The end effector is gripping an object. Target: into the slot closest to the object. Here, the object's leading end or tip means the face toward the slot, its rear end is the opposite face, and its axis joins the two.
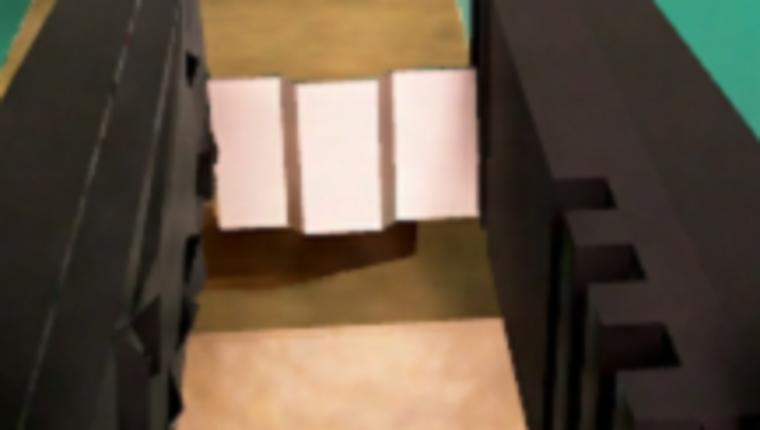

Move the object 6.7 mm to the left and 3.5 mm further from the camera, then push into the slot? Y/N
Yes. It's already straight, so go ahead.
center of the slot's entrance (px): (249, 244)
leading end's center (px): (354, 216)
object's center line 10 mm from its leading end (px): (349, 71)
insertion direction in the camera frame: [0.02, 0.91, 0.41]
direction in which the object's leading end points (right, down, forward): [0.03, 0.92, 0.38]
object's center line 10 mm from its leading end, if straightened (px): (349, 74)
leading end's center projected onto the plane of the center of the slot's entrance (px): (355, 272)
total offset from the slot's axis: 7.6 mm
